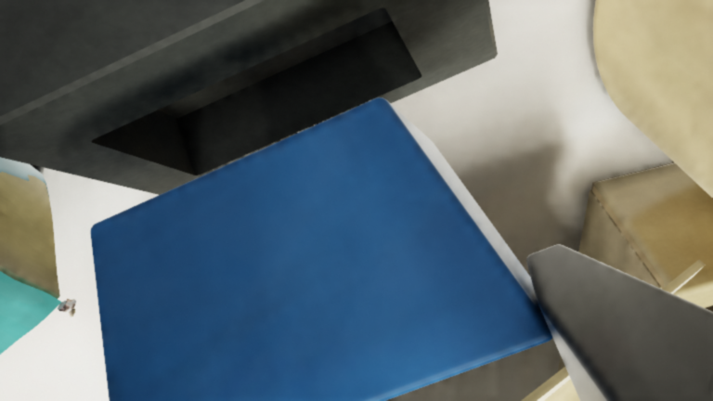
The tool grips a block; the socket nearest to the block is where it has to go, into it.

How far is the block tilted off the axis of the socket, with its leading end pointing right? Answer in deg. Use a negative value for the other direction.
0
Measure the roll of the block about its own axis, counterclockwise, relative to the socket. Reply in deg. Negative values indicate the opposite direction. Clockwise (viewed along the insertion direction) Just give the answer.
+2
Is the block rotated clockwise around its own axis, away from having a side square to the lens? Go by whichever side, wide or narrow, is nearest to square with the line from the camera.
no
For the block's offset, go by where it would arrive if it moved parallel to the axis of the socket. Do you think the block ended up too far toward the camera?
Yes
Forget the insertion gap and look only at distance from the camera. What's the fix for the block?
Move it away from the camera.
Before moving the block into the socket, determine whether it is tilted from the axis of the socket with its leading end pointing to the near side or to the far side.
near side
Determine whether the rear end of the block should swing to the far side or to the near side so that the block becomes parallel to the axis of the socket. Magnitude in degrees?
2° to the near side
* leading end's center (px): (279, 176)
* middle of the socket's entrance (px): (274, 105)
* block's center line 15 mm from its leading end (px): (321, 288)
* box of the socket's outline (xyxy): [88, 6, 422, 176]
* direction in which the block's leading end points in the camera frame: [-0.36, -0.92, 0.15]
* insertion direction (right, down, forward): [-0.35, -0.92, 0.17]
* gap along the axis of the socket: 14 mm
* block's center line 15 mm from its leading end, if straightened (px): (320, 288)
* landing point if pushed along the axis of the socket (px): (243, 78)
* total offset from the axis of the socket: 15 mm
